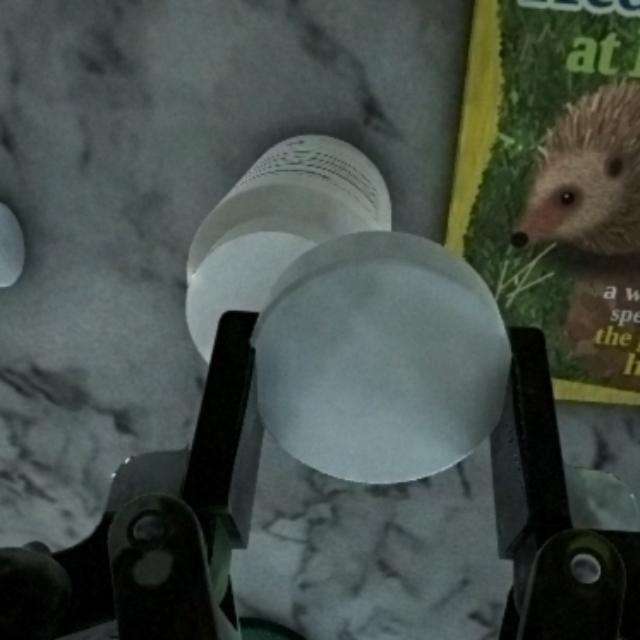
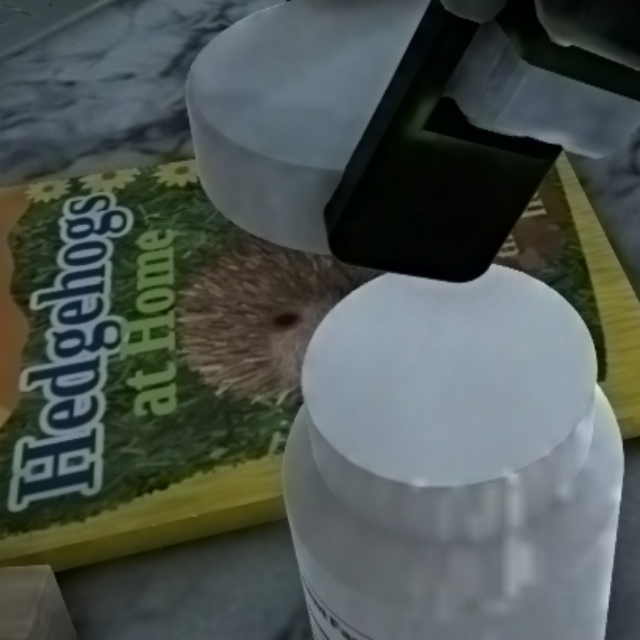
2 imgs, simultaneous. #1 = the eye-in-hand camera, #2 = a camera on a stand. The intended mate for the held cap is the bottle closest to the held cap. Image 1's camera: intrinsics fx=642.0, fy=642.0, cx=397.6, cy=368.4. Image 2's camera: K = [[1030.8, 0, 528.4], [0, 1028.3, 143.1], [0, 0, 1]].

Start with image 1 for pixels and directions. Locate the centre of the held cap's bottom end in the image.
(380,347)
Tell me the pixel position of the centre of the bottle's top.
(277,320)
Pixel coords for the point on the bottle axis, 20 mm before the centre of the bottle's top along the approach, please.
(262,362)
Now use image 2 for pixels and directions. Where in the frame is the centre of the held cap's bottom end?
(369,146)
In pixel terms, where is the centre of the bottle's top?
(450,360)
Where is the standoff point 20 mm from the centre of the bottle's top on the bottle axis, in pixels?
(445,255)
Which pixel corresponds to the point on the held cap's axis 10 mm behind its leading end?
(366,87)
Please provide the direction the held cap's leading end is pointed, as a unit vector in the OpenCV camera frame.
[-0.06, 0.81, 0.58]
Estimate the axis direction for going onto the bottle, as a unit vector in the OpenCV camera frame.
[-0.01, 0.80, 0.60]
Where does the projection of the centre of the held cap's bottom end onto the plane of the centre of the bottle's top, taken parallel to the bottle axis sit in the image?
(380,258)
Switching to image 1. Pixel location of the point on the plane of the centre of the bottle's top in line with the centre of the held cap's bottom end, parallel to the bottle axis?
(381,303)
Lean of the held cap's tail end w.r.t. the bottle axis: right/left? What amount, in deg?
1° right
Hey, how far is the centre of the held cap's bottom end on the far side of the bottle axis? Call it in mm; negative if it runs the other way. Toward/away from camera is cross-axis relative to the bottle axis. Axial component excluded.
-9.4
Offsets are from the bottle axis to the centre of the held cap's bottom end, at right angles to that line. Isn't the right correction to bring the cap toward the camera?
No
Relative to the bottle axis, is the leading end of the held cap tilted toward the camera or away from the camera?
Toward
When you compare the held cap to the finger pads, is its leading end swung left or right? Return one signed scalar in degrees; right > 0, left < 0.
0
